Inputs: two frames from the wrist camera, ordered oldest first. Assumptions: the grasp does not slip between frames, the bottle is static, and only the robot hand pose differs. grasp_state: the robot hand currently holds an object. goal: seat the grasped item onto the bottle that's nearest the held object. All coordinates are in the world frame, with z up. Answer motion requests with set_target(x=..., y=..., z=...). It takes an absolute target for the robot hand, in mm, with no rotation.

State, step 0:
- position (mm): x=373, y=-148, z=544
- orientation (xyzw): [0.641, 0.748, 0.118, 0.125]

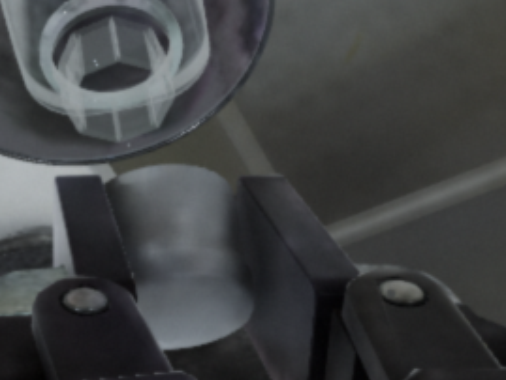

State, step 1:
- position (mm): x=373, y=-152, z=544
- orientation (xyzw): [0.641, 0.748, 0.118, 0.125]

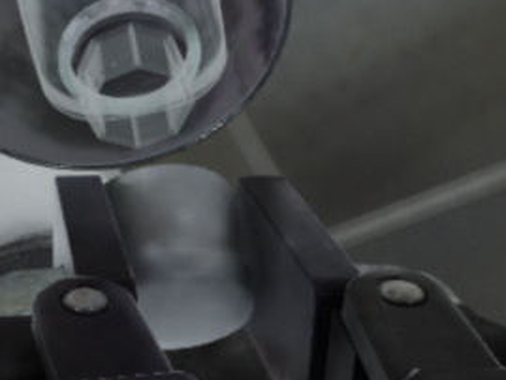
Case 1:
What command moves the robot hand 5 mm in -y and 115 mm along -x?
set_target(x=258, y=-157, z=544)
